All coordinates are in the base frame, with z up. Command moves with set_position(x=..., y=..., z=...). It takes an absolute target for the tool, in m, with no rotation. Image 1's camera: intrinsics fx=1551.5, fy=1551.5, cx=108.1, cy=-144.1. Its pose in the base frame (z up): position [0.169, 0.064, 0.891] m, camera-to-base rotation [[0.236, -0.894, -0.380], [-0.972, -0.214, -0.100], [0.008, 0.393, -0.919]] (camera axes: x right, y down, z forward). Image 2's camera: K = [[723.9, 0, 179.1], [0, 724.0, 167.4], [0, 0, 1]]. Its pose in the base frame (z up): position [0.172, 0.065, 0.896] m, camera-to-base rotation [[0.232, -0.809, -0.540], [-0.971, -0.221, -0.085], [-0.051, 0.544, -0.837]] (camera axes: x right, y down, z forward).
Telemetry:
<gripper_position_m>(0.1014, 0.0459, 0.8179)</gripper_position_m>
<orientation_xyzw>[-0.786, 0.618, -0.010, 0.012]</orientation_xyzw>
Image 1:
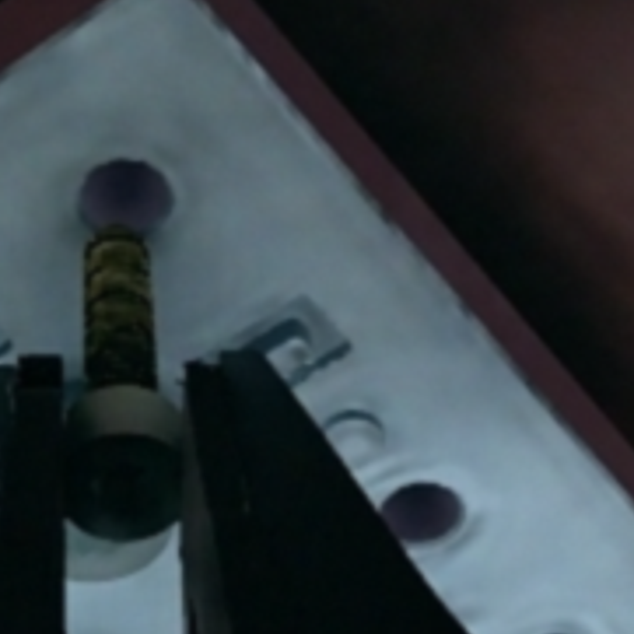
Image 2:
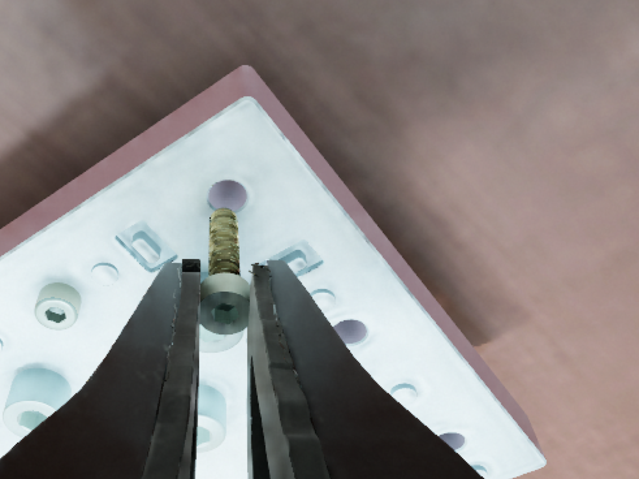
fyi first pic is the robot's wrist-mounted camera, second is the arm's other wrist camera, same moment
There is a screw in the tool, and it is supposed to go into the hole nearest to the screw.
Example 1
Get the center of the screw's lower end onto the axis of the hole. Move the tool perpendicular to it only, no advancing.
set_position(x=0.1049, y=0.0461, z=0.8179)
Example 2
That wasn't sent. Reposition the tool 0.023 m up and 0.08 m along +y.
set_position(x=0.1014, y=0.1259, z=0.8409)
